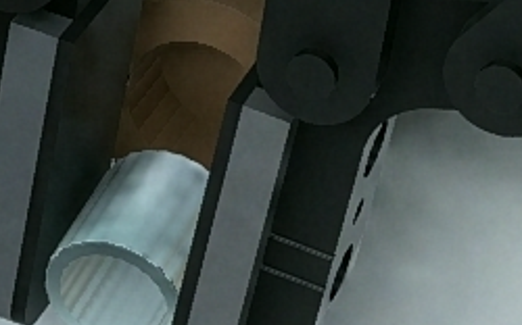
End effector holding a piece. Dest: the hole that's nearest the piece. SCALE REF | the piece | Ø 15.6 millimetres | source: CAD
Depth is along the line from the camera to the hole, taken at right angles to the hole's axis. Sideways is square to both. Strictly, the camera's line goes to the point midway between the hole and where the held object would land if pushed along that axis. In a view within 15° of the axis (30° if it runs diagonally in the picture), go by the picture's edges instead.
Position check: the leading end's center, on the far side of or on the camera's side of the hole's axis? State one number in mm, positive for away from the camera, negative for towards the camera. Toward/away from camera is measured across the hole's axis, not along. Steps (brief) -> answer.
Leading end at (173, 205), hole at (197, 107)
Gap along the axis ≈ 12.0 mm
Pushed straight in, it lands at (212, 151)
Its miss has a component of 27.0 px away from the camera
Scale that way ≈ 7.38 px/mm
Offset = 27.0 / 7.38 = 3.7 mm
Answer: 3.7
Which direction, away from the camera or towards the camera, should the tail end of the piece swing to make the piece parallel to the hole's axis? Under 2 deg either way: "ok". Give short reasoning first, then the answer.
Leading end at (173, 205)
10 mm back along its center line: (137, 262)
If it were straight, that would be at (139, 252)
The difference has a component of 9.6 px away from the camera
At about 7.5 px/mm, that's 9.6 / 7.5 = 1.3 mm
Its tail end leans asin(1.3 / 10) = 7° that way, so its leading end points towards the camera
Answer: Towards
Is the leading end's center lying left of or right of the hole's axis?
Right
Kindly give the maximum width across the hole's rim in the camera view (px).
151
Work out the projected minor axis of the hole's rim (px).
121
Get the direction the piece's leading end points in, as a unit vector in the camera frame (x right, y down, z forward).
[0.28, -0.60, 0.75]
